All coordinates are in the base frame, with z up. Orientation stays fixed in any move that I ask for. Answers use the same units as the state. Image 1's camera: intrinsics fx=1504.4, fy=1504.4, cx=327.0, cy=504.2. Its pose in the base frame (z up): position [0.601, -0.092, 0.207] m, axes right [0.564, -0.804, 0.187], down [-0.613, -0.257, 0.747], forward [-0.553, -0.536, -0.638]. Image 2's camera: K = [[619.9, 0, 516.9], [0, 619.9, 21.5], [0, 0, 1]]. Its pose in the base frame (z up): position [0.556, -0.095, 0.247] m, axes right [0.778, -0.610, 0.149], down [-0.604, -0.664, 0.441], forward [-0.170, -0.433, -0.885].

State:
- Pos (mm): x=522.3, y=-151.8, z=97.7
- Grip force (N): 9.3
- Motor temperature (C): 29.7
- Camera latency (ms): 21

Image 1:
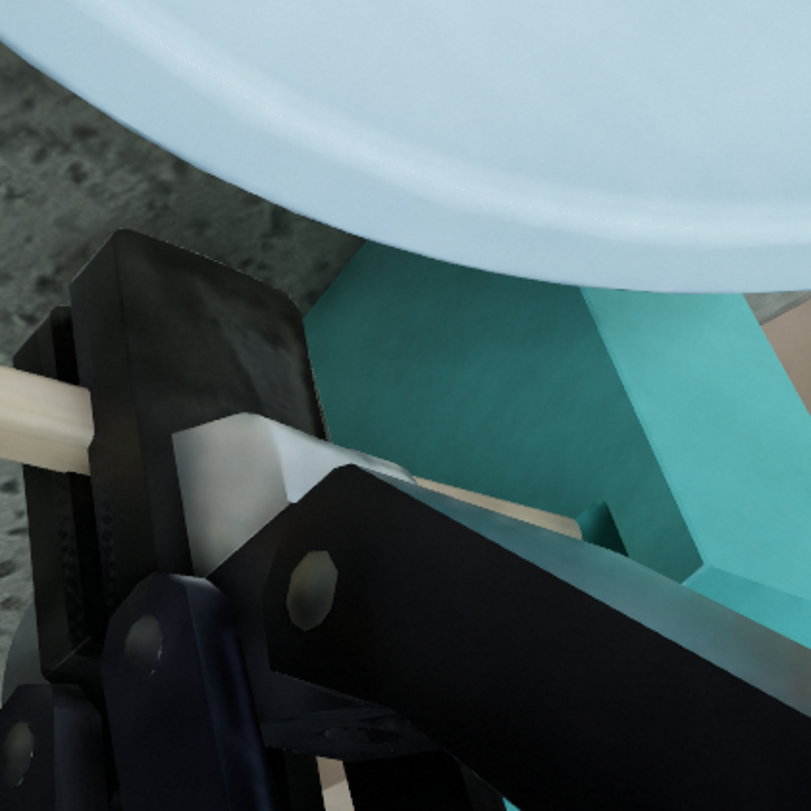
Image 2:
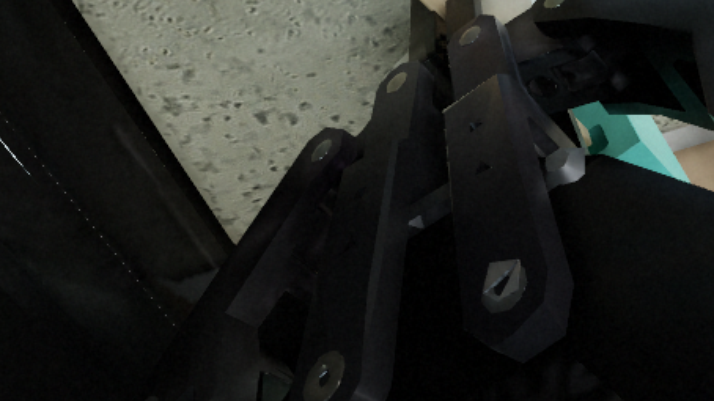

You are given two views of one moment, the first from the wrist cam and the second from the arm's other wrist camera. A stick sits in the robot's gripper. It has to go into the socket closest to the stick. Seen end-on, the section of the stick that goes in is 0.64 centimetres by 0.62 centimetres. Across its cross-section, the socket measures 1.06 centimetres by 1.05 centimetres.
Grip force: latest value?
9.3 N
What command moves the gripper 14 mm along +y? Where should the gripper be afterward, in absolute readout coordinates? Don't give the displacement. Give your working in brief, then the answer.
Now at x=522.3, y=-151.8, z=97.7
Move by x=0.0, y=14.0, z=0.0
x: 522.3 + 0.0 = 522.3
y: -151.8 + 14.0 = -137.8
z: 97.7 + 0.0 = 97.7
Answer: x=522.3, y=-137.8, z=97.7
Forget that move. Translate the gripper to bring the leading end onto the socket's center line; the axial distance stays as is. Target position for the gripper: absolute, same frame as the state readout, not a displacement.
x=524.0, y=-151.8, z=99.4
